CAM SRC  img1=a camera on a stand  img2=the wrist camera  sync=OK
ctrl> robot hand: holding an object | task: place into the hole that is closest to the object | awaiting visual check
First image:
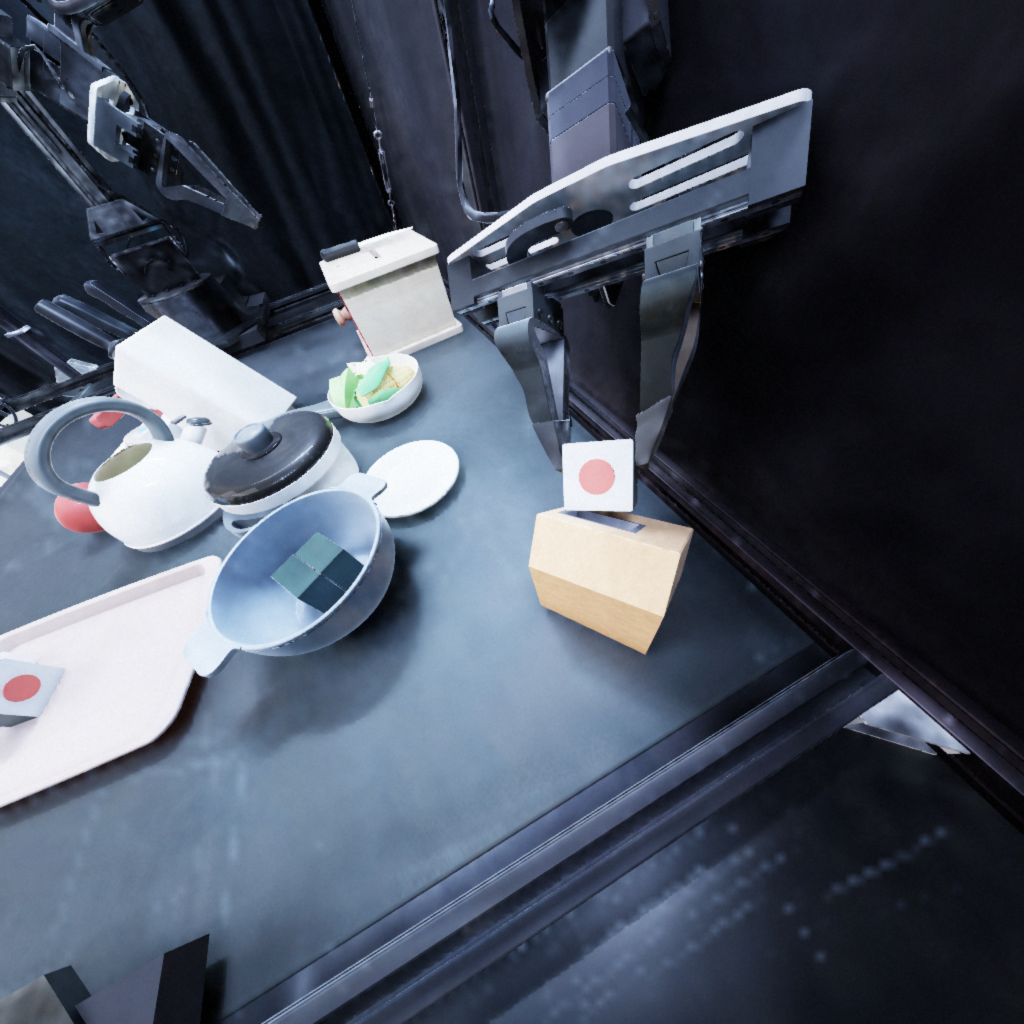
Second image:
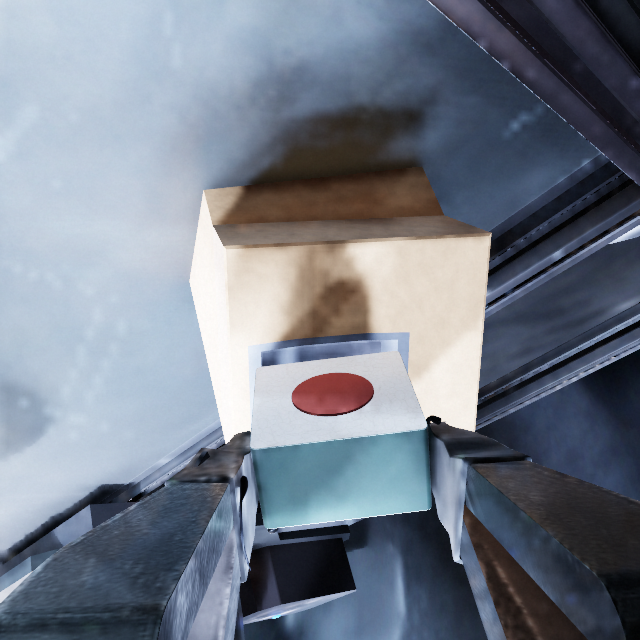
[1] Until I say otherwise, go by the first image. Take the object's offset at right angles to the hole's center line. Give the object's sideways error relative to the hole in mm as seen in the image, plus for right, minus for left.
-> -1.5 mm
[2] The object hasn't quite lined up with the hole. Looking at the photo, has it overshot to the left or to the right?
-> It has overshot to the left.
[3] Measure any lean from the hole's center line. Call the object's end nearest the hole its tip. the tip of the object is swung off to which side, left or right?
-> right
